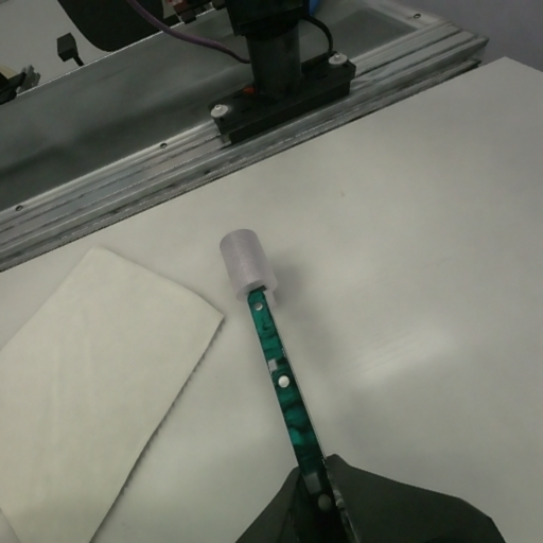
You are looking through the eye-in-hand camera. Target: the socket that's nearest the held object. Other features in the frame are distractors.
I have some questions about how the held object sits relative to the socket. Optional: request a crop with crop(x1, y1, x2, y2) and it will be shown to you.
crop(200, 250, 310, 360)
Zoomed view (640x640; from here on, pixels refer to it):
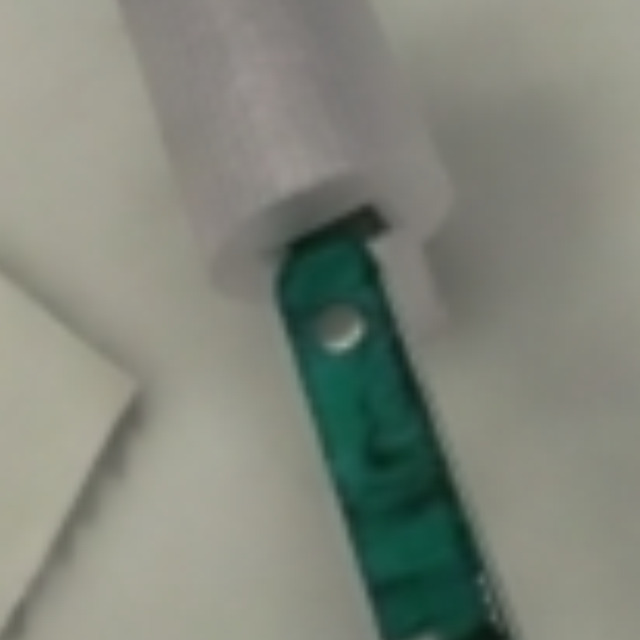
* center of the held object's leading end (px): (322,252)
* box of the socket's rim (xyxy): [269, 201, 394, 275]
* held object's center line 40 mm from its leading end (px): (436,582)
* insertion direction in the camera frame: [-0.36, -0.81, 0.47]
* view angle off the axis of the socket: 65.5 deg
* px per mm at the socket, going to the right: 8.6
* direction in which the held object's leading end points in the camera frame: [-0.32, -0.76, 0.56]
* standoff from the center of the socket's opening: 1.1 mm
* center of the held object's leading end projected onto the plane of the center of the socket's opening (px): (318,244)
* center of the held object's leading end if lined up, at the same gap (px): (336,247)
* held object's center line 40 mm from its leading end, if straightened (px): (448,588)
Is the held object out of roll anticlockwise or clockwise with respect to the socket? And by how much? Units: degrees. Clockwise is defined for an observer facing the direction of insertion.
Unclear from this view: probably between 13.0 deg clockwise and 15.0 deg anticlockwise. I'd look again from closer, or from another side.
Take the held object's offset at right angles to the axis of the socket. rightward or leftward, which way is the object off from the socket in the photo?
leftward
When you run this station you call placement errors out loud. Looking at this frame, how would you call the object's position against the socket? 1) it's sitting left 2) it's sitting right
1
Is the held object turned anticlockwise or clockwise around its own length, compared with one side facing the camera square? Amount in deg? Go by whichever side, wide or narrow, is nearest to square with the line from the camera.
Hard to tell from this view: probably between 13.0 deg clockwise and 15.0 deg anticlockwise. I'd look again from closer, or from another side.
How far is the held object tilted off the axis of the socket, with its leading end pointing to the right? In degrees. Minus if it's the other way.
1.3
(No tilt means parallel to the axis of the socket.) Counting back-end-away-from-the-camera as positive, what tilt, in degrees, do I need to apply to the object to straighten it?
6.2 degrees
